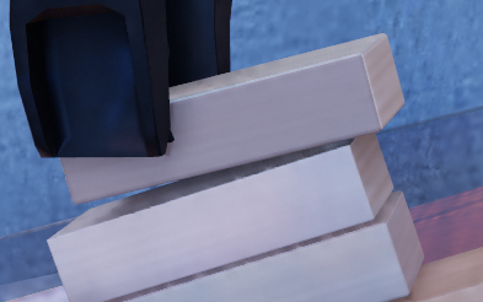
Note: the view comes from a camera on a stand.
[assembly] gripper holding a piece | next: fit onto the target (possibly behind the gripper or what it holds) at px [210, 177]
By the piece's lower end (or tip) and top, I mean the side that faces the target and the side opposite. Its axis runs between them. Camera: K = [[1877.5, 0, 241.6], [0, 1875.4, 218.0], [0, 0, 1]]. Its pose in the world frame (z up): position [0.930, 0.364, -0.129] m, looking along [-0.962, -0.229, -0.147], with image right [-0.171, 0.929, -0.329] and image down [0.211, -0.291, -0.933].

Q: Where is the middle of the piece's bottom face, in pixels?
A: (241, 154)
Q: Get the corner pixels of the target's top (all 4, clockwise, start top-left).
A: (43, 241), (87, 206), (372, 116), (350, 144)
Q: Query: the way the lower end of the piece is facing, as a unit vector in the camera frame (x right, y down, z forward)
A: [0.27, 0.95, 0.16]
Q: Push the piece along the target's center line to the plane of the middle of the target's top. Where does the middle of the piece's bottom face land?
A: (245, 165)
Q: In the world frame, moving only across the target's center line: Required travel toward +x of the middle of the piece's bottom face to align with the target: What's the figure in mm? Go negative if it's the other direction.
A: 2.2
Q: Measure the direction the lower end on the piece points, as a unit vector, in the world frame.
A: [0.01, -0.06, -1.00]
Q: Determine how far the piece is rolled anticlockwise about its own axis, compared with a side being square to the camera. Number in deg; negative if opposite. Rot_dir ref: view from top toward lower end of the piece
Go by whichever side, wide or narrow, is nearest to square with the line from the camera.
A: -16
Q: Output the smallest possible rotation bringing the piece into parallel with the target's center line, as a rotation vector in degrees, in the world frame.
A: [4, 0, 0]
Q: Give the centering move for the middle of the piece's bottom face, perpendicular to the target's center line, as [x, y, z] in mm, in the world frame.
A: [2.2, -6.7, 0.0]
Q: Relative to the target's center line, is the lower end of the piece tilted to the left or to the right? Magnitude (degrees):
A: 4° left
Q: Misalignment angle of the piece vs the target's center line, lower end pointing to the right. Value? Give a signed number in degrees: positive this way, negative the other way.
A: -4
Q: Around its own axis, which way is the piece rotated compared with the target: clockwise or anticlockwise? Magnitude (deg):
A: 2° clockwise
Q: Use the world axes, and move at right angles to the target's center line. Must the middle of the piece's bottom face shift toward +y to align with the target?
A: no
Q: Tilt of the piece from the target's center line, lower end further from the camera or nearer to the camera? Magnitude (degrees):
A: 1° further
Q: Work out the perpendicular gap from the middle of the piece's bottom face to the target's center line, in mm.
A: 7.1
